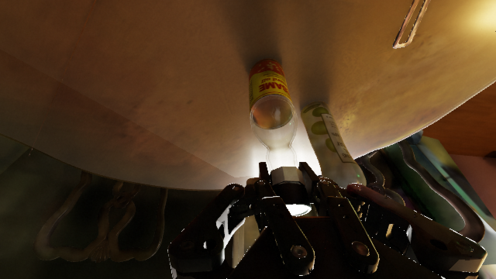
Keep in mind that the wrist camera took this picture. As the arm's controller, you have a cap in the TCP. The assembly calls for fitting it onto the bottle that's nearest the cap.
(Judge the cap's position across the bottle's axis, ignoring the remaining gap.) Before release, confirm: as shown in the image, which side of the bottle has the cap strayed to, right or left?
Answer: Left
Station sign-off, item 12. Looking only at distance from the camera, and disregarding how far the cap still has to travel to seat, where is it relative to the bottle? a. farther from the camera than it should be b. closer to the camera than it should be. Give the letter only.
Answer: a
